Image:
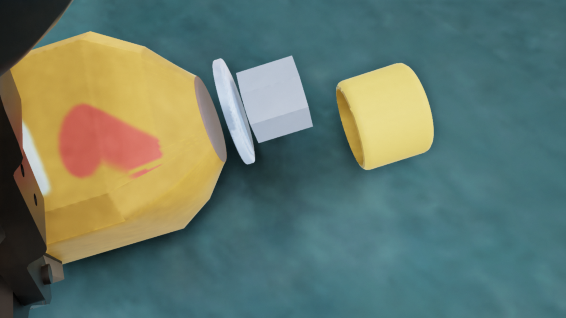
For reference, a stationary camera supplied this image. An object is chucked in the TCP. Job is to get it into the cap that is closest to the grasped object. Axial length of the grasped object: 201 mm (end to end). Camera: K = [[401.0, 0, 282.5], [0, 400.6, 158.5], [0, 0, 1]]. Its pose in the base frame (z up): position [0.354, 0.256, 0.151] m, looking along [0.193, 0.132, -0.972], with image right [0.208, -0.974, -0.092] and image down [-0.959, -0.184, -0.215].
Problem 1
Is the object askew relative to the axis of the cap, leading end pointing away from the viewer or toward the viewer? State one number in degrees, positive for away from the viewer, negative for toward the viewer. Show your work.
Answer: If it were straight, the object would be seen about 86° from end-on
It's seen about 87° from end-on
Its back end leans 87 - 86 = 1° away from the viewer, so its leading end points toward the viewer
Answer: -1
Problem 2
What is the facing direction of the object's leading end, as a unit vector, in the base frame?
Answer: [0.47, -0.88, 0.01]
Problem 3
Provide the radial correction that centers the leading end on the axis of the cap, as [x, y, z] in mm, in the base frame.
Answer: [-13.0, -7.2, -3.9]
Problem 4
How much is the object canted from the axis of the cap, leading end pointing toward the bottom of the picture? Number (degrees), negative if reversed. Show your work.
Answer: Leading end at [301, 91]
50 mm back along its center line: [151, 137]
If it were straight, that would be at [151, 139]
The difference has a component of 2.2 px toward the top of the picture
At about 3.17 px/mm, that's 2.2 / 3.17 = 0.7 mm
Its back end leans asin(0.7 / 50) = 1° that way, so its leading end points toward the bottom of the picture
Answer: 1
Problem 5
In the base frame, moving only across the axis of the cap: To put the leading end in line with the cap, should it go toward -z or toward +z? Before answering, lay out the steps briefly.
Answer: Move toward the bottom of the picture ≈ 15.3 mm, along [-0.83, -0.46, -0.31]
Move away from the viewer ≈ -0.9 mm, along [0.28, 0.15, -0.95]
z: 15.3 × -0.31 + -0.9 × -0.95 = -3.9 mm
Answer: -z
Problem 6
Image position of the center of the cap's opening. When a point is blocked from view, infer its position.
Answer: [349, 127]
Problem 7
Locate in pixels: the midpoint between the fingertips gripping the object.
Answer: [15, 189]
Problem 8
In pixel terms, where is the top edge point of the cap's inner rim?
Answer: [337, 88]
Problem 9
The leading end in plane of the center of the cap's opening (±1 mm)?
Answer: No
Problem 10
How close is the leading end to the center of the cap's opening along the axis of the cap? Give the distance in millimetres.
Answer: 10.8 mm
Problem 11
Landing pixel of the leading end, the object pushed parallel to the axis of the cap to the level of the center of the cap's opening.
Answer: [334, 80]
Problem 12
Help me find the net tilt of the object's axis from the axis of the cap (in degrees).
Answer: 1
